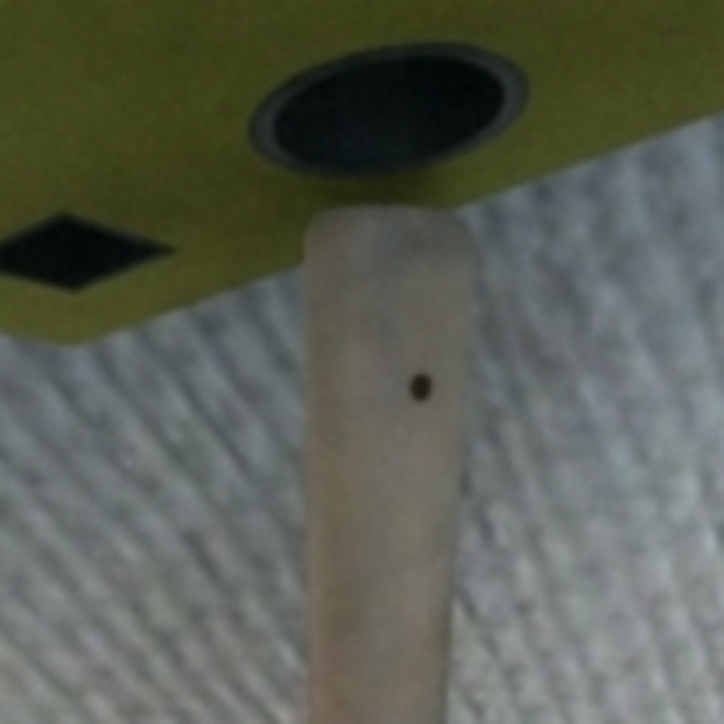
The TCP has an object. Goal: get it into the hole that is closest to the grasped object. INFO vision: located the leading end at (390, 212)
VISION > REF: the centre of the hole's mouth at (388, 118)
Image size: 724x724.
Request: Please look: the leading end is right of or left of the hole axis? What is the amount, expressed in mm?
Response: left, 0.4 mm
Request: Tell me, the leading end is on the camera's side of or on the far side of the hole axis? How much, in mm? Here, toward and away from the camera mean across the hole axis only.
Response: far side, 9.1 mm
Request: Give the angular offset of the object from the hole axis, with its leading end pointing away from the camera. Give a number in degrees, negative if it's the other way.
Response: -9
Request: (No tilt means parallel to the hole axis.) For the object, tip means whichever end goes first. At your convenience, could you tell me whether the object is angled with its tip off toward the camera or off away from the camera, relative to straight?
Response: Toward
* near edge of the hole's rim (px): (384, 59)
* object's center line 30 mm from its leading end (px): (380, 585)
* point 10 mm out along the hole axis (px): (399, 271)
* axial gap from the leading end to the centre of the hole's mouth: 3.3 mm
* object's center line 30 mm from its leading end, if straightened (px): (417, 585)
